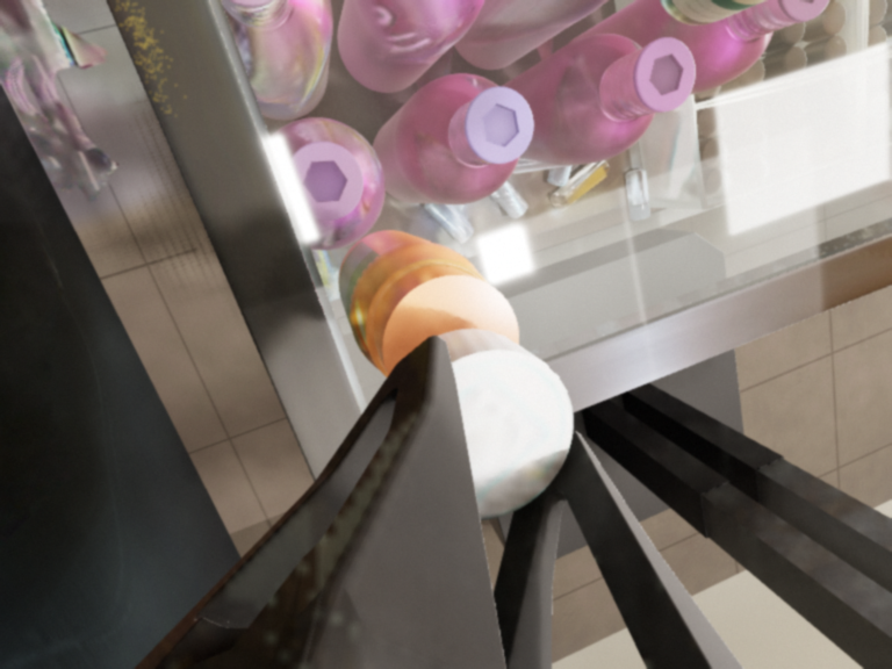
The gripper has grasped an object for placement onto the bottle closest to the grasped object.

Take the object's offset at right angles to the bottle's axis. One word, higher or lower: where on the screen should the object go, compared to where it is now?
higher
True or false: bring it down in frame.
False
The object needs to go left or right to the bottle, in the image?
Right
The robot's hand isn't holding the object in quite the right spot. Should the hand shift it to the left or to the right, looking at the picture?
It should shift it to the right.
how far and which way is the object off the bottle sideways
1 mm left
